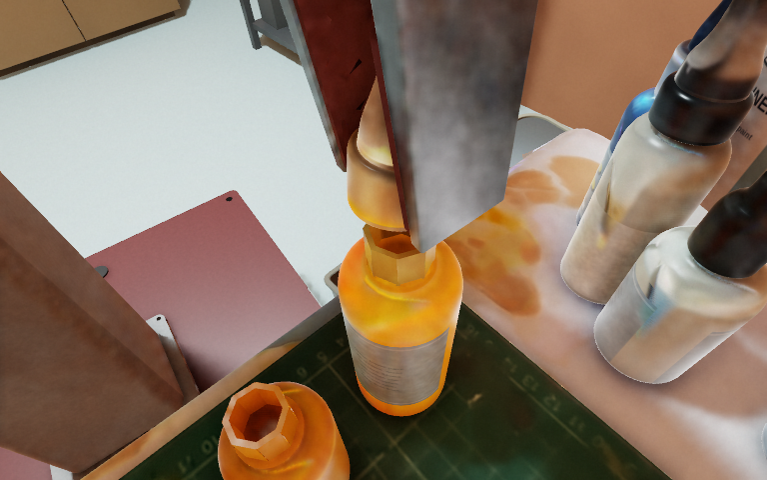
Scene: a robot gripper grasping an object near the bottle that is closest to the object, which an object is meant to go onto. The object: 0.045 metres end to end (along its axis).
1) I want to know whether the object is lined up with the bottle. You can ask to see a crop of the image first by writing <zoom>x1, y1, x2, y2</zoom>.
<zoom>310, 160, 460, 310</zoom>
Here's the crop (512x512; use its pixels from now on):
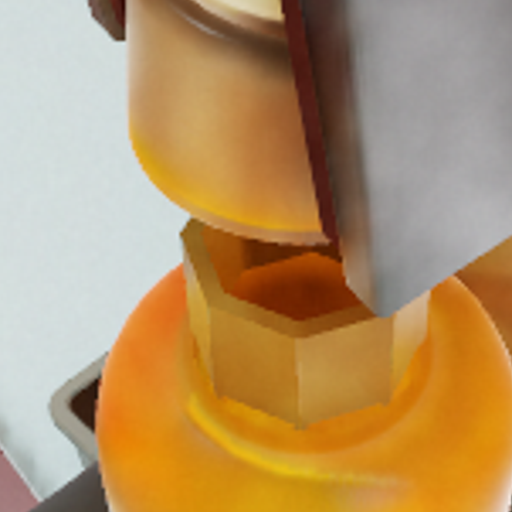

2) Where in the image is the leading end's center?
x=294, y=123

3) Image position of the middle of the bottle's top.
x=305, y=237

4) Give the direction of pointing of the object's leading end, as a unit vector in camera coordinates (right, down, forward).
[-0.03, 0.66, 0.75]

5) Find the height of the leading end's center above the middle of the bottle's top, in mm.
7.3

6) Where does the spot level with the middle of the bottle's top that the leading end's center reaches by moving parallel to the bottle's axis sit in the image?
x=295, y=196

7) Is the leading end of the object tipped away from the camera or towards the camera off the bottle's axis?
towards

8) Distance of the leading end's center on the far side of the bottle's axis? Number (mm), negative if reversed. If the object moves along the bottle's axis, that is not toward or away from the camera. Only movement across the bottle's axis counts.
3.9

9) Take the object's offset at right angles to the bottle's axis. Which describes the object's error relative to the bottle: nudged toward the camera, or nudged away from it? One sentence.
It's nudged away from the camera.

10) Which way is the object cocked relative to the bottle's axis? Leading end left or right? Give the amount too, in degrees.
4 deg left

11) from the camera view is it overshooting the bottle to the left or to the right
to the left
